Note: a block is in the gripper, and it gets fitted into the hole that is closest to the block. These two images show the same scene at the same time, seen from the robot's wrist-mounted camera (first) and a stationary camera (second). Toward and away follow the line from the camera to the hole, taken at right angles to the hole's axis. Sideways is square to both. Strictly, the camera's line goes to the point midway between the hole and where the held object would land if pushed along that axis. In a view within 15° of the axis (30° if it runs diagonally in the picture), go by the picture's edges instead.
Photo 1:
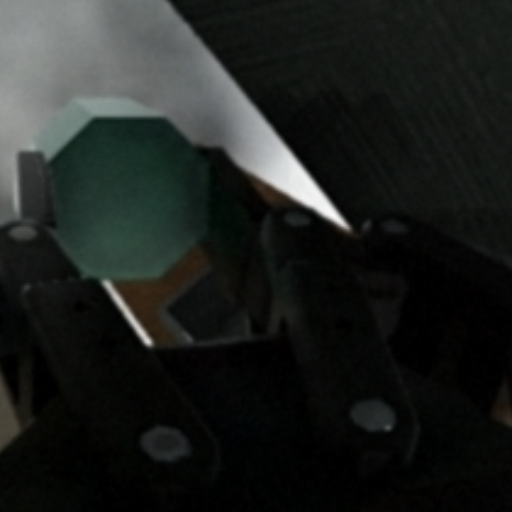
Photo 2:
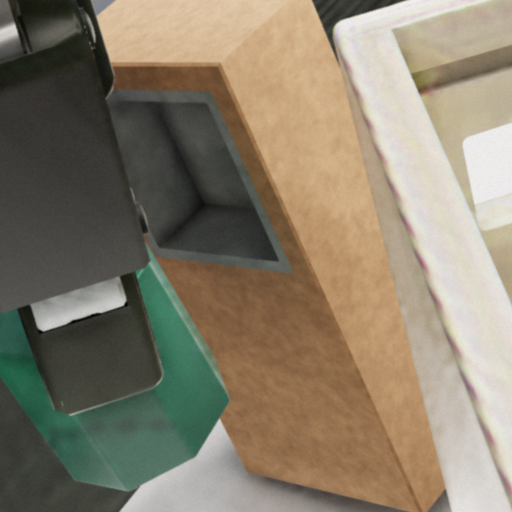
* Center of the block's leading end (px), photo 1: (164, 231)
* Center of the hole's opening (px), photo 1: (249, 293)
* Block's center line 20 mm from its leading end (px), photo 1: (111, 176)
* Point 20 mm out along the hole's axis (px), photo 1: (210, 241)
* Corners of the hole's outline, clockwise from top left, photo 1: (164, 309), (269, 218), (348, 272), (224, 382)
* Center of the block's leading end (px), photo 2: (147, 288)
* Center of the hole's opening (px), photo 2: (180, 179)
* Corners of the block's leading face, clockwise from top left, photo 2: (73, 217), (139, 221), (221, 357), (156, 349)
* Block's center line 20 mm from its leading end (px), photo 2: (98, 357)
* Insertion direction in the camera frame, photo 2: [0.62, -0.59, 0.51]
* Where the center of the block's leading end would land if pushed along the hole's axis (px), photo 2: (219, 218)
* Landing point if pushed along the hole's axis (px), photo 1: (215, 294)

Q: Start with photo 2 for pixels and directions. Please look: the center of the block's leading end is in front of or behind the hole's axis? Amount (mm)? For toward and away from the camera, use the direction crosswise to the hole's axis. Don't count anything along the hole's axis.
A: 0.3 mm in front

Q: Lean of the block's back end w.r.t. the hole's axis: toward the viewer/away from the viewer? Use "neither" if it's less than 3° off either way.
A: neither

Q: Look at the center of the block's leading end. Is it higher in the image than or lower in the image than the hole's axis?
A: Lower

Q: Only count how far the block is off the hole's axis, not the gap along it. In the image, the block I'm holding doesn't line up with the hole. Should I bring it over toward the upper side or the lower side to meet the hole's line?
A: upper

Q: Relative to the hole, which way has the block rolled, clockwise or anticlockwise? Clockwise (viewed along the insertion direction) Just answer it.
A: Clockwise

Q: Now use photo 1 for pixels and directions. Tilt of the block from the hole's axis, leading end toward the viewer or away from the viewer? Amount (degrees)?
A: 7° toward

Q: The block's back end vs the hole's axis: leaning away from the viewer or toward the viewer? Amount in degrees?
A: 7° away
